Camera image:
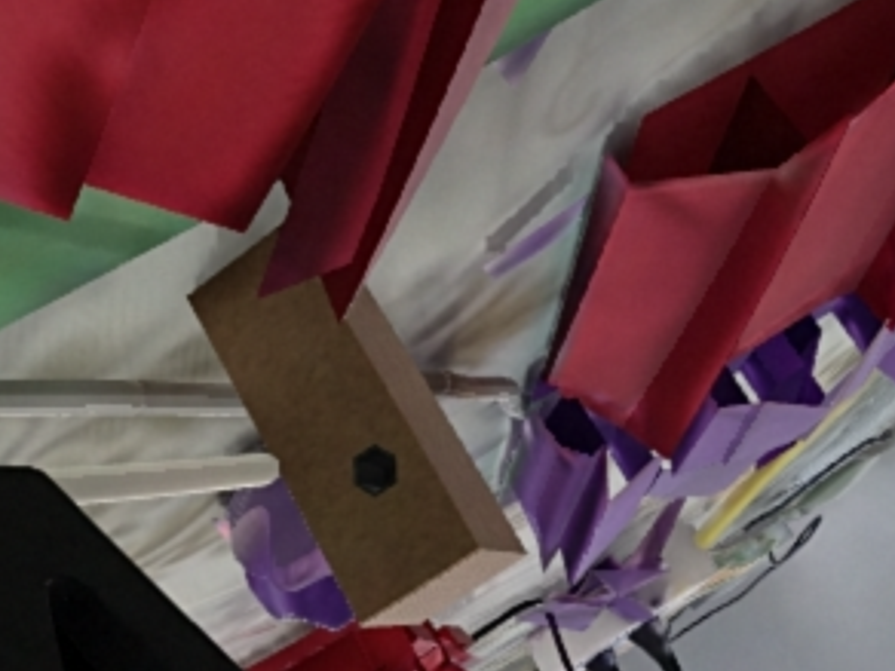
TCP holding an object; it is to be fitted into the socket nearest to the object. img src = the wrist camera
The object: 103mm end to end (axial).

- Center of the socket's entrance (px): (375, 470)
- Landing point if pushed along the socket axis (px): (311, 478)
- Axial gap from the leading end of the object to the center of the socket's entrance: 14.3 mm
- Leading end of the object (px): (268, 468)
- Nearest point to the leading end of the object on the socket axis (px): (336, 460)
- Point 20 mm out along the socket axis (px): (319, 456)

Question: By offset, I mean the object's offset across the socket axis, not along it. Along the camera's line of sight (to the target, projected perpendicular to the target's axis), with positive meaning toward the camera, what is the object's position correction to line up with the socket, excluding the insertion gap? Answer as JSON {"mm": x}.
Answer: {"mm": 9.2}

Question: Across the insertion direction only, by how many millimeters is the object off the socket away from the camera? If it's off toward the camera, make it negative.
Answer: +9.2 mm

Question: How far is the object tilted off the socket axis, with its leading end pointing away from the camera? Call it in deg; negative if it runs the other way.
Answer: -5.6
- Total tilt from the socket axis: 11.7°
